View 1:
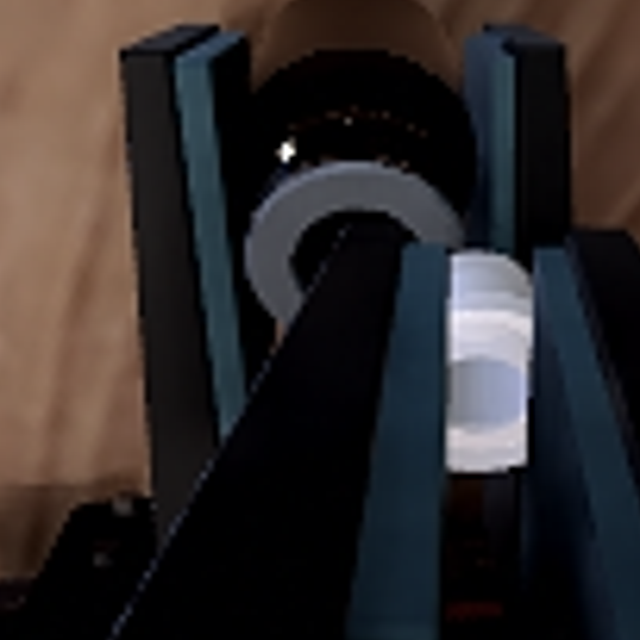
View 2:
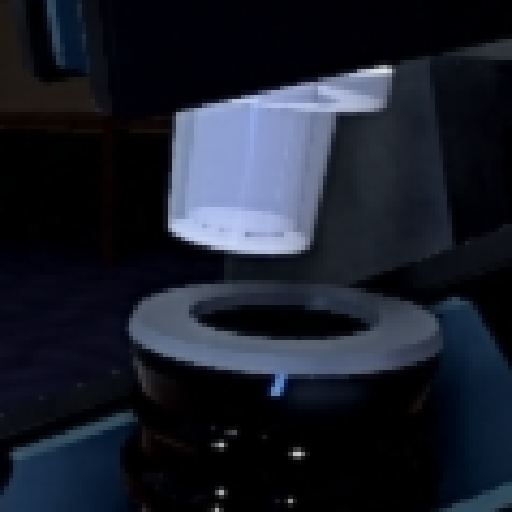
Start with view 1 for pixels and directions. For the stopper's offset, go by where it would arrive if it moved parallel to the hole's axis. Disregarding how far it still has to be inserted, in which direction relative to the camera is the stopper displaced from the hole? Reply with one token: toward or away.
away

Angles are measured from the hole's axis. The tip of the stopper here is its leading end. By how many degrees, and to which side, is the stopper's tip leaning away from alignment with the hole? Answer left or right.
5 degrees, right

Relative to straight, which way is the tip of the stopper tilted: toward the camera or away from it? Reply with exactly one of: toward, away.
toward

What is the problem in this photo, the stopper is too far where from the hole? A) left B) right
B

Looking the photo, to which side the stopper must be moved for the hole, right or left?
Left

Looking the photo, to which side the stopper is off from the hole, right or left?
Right
